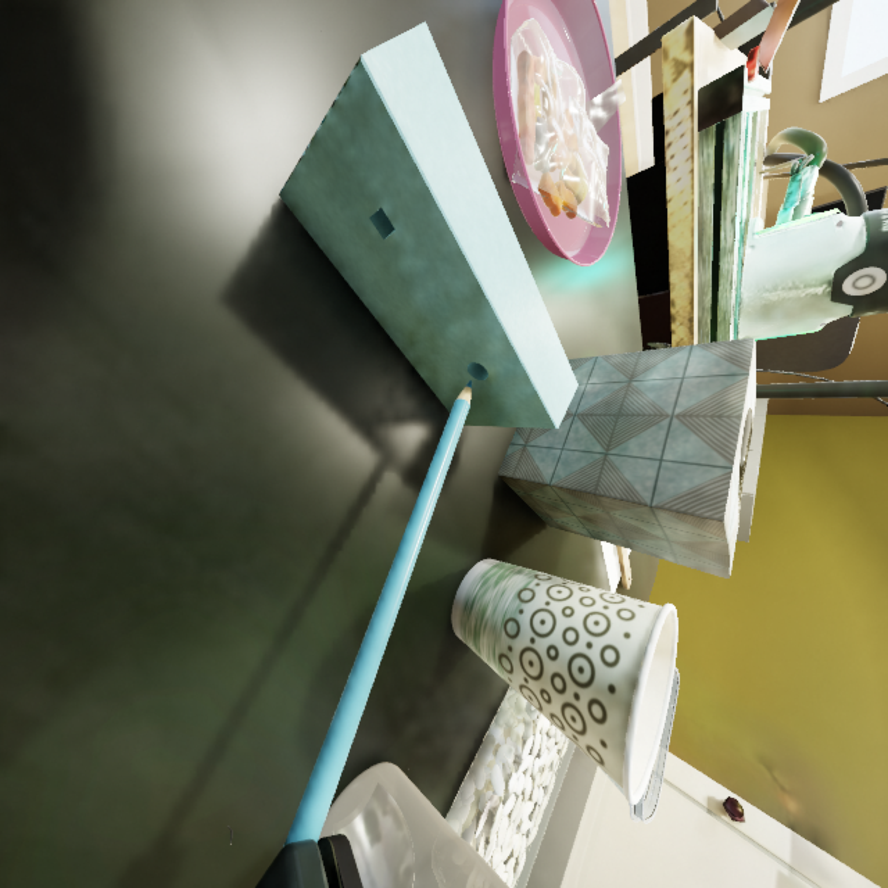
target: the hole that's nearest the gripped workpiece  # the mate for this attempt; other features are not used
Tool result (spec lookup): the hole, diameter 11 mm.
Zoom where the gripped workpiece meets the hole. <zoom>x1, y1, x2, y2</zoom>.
<zoom>420, 320, 560, 460</zoom>
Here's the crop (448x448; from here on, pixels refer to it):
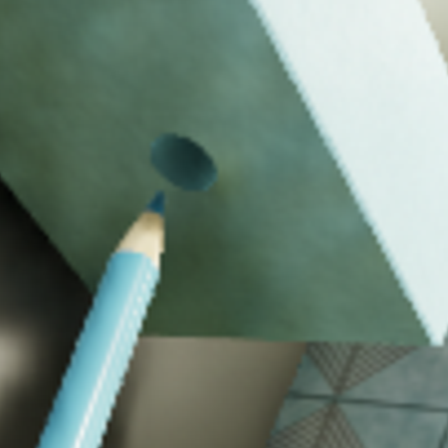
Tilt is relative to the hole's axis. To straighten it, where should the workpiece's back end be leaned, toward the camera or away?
It should be leaned away from the camera.
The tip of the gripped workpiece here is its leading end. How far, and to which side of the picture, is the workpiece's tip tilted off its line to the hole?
10° to the left
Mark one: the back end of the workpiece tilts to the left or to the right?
right
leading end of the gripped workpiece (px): [161, 192]
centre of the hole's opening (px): [182, 163]
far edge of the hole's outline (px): [170, 182]
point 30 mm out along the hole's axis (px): [81, 318]
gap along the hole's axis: 6.1 mm
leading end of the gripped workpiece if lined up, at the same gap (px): [163, 192]
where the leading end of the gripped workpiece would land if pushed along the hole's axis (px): [180, 163]
